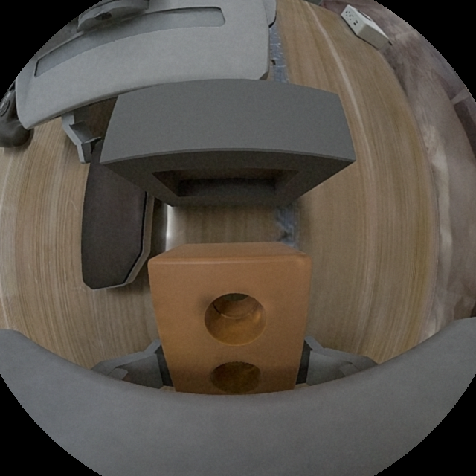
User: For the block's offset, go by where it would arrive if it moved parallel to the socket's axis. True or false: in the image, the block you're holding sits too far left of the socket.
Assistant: False

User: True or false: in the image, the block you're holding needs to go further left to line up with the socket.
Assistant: True

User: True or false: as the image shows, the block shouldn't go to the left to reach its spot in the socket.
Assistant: False

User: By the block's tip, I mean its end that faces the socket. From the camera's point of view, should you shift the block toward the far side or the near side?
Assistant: The far side

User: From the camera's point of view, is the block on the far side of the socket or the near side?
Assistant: The near side

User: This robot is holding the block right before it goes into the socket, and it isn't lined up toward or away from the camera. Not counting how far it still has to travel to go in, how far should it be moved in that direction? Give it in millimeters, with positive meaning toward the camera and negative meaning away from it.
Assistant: -8.6 mm

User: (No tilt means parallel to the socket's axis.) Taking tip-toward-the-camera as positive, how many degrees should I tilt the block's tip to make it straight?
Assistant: -6 degrees

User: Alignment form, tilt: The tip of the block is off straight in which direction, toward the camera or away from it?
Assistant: The tip is off straight by 6° toward the camera.
